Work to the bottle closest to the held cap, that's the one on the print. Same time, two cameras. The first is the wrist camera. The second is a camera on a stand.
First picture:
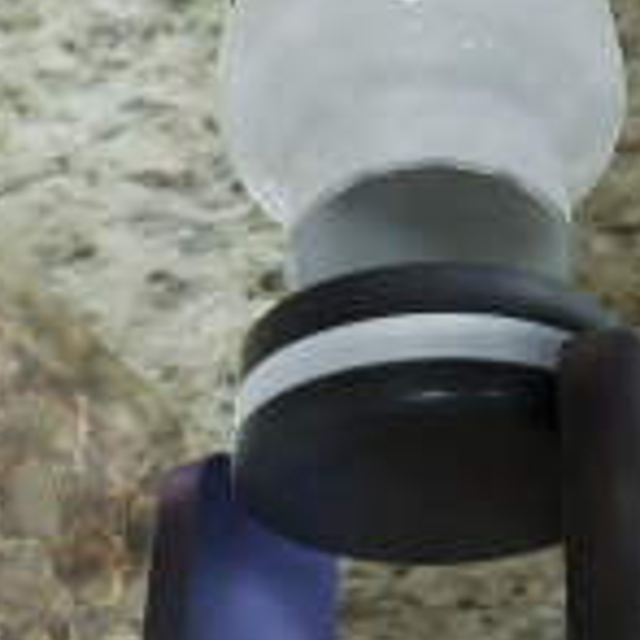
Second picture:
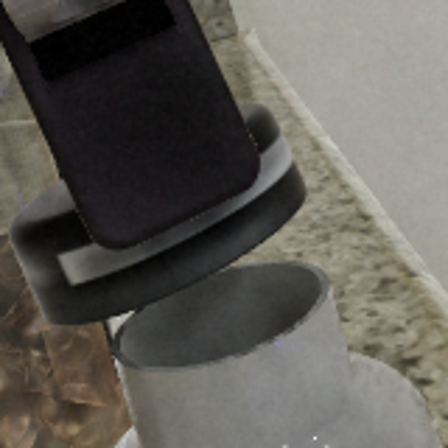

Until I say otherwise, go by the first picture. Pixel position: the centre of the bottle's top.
[430, 263]
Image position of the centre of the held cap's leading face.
[432, 360]
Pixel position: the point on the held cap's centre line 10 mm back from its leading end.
[436, 454]
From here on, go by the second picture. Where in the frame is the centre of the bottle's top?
[221, 311]
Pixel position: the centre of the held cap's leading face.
[178, 251]
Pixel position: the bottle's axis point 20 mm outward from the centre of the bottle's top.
[183, 178]
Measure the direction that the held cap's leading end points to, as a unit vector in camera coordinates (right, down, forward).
[0.40, 0.91, 0.04]
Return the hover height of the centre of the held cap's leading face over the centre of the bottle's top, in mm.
9.5 mm
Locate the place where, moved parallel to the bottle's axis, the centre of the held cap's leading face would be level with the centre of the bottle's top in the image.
[196, 312]
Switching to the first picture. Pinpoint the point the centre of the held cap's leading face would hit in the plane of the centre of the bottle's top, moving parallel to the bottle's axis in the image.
[428, 287]
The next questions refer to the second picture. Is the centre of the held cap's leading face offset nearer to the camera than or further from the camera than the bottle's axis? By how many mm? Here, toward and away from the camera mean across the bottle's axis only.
Further, 2.3 mm
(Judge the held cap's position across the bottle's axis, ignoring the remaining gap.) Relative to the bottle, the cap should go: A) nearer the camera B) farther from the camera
A
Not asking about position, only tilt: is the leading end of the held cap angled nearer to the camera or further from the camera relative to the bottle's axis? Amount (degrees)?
Nearer, 5.6°
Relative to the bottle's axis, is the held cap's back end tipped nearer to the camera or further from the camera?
Further
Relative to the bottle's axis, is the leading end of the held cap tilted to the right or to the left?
Right
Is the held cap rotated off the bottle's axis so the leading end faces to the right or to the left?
Right
